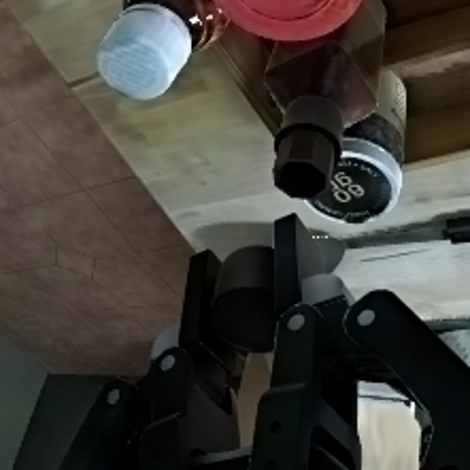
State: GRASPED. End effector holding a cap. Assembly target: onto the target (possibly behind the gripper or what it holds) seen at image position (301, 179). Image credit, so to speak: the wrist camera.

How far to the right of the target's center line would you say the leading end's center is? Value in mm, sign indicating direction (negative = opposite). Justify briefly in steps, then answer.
Leading end at (260, 278), target at (301, 179)
Gap along the axis ≈ 43.2 mm
Pushed straight on, it lands at (284, 181)
Its miss has a component of 15.5 px to the left
Scale that way ≈ 2.78 px/mm
Offset = 15.5 / 2.78 = 5.6 mm
So: -5.6
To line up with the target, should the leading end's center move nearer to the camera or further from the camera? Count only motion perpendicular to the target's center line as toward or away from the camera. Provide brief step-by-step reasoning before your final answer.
Leading end at (260, 278), target at (301, 179)
Gap along the axis ≈ 43.2 mm
Pushed straight on, it lands at (284, 181)
Its miss has a component of 5.9 px further from the camera
Scale that way ≈ 1.92 px/mm
Offset = 5.9 / 1.92 = 3.1 mm
So: Nearer
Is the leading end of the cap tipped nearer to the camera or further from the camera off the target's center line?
Further
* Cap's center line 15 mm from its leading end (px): (255, 311)
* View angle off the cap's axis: 40°
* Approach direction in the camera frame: [0.18, -0.80, 0.58]
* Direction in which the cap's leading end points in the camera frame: [0.07, -0.63, 0.78]
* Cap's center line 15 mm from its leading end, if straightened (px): (250, 318)
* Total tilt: 17°
